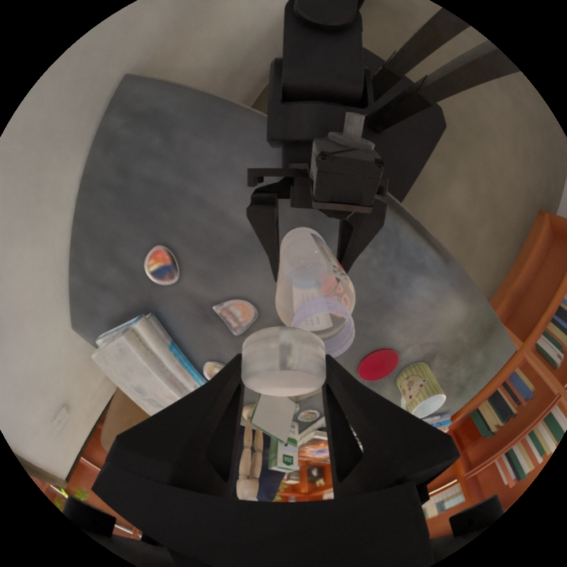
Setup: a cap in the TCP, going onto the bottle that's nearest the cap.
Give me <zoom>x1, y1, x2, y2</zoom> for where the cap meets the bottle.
<zoom>130, 250, 370, 490</zoom>
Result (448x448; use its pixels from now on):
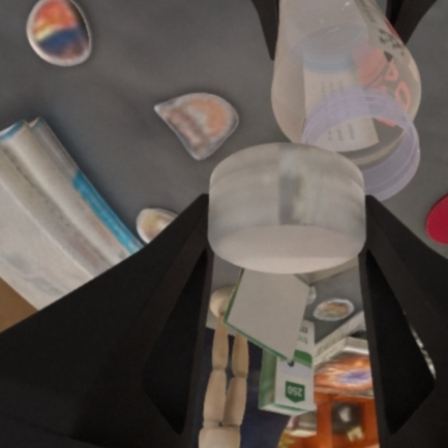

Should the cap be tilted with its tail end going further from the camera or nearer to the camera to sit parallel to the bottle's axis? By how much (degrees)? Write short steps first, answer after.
Leading end at (286, 184)
20 mm back along its center line: (286, 251)
If it were straight, that would be at (285, 237)
The difference has a component of 16.5 px further from the camera
At about 2.62 px/mm, that's 16.5 / 2.62 = 6.3 mm
Its tail end leans asin(6.3 / 20) = 18° that way, so its leading end points nearer to the camera
Final answer: Nearer, 18 degrees

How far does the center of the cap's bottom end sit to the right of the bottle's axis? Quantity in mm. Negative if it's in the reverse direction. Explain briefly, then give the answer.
Leading end at (286, 184), bottle at (363, 164)
Gap along the axis ≈ 8.0 mm
Pushed straight on, it lands at (287, 166)
Its miss has a component of 75.9 px to the left
Scale that way ≈ 3.43 px/mm
Offset = 75.9 / 3.43 = 22.1 mm
Final answer: -22.1
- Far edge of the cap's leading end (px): (296, 216)
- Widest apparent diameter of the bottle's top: 118 px
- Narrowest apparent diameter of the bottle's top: 90 px
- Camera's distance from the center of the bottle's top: 12.2 cm
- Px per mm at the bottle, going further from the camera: 2.6
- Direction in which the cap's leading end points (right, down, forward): [0.00, -0.68, 0.74]
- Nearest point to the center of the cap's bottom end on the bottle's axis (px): (367, 182)
